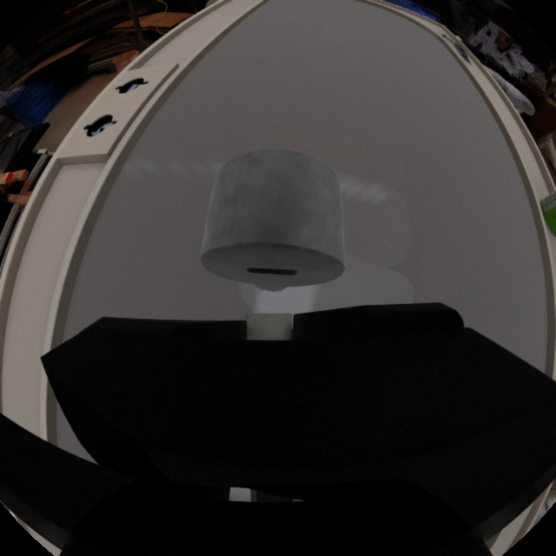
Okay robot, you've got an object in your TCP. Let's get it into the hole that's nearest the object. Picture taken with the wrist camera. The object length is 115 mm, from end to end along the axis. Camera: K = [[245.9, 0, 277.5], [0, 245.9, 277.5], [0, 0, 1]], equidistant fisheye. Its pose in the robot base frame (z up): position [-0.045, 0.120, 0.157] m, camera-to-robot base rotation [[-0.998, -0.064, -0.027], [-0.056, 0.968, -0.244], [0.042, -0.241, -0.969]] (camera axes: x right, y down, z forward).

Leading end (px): [268, 313]
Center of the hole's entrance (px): [272, 271]
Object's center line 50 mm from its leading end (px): [269, 420]
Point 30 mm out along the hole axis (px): [268, 333]
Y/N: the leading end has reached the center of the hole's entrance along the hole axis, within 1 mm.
No
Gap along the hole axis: 20 mm
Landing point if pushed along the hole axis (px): [271, 271]
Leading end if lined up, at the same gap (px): [269, 313]
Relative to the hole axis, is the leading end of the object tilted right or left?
Left
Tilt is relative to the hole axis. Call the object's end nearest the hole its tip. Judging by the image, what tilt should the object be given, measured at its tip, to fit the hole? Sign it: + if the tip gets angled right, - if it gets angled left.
4°
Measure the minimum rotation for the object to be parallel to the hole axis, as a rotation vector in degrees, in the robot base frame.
[-13, 0, -4]
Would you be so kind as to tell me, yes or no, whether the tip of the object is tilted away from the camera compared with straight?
Yes
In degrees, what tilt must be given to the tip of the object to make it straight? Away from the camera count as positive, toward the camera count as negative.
-13°
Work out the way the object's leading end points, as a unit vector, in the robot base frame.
[0.06, -0.97, -0.22]
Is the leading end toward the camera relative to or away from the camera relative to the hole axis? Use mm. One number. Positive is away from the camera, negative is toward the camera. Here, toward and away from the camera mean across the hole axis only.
0
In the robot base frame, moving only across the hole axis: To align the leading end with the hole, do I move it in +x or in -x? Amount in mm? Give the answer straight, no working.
0 mm
